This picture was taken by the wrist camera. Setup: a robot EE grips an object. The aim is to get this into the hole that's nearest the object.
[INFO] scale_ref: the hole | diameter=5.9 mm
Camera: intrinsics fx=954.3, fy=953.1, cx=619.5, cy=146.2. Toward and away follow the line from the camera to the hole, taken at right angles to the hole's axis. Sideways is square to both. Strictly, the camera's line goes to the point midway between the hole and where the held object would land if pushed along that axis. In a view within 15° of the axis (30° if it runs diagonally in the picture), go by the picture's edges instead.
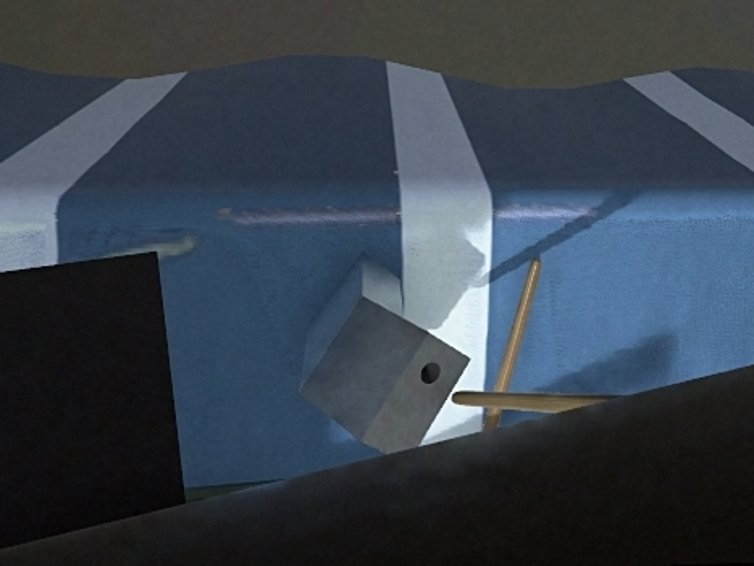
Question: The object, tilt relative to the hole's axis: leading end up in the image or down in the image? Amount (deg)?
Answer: down, 16°

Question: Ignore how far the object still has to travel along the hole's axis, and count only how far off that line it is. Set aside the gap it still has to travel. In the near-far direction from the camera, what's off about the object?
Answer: It's too far from the camera.

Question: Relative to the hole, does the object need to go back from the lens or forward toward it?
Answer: Forward toward the lens, 10.9 mm.

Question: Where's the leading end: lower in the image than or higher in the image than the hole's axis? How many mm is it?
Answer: lower, 2.1 mm

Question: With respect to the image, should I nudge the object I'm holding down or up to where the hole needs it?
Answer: up

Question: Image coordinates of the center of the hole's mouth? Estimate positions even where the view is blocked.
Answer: (430, 372)

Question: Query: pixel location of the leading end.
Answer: (454, 397)

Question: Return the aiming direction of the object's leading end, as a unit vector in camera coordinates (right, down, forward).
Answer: [-0.70, 0.15, 0.70]

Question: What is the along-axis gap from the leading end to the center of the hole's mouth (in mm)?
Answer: 0.5 mm

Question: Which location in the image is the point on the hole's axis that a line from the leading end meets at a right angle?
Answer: (431, 373)

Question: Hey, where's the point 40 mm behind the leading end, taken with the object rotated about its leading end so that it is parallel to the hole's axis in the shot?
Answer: (544, 453)

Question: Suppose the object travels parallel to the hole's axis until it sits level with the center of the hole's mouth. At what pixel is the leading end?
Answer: (453, 396)

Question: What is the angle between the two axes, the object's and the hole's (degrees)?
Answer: 17°
